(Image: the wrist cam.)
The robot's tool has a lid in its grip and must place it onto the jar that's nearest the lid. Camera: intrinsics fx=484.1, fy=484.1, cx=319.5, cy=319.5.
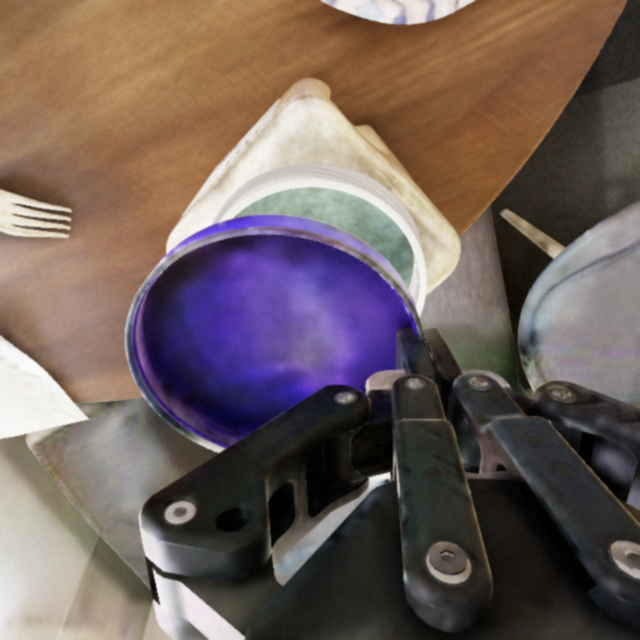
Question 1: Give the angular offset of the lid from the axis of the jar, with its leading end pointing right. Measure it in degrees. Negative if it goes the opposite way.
+4
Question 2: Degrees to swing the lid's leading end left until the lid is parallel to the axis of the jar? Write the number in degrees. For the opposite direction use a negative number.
+4
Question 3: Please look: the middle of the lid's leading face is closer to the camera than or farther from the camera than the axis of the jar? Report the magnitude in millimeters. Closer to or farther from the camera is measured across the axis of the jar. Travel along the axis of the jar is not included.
Farther, 14.0 mm
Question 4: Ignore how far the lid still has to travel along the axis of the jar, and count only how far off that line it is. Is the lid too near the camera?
No
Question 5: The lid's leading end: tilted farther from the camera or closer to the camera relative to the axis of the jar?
Closer
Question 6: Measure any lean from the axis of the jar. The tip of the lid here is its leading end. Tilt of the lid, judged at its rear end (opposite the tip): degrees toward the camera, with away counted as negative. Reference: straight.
-5°
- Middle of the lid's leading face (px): [278, 344]
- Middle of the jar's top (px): [312, 295]
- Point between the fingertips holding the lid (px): [415, 353]
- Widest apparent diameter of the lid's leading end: 280 px
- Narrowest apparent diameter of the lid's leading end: 223 px
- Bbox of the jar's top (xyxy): [196, 181, 427, 385]
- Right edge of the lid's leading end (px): [419, 353]
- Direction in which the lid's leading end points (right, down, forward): [0.05, -0.58, 0.82]
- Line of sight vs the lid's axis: 39°
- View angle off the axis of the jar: 28°
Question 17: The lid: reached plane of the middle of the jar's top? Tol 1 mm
No
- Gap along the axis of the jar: 11.4 mm
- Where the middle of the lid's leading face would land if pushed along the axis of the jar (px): [280, 327]
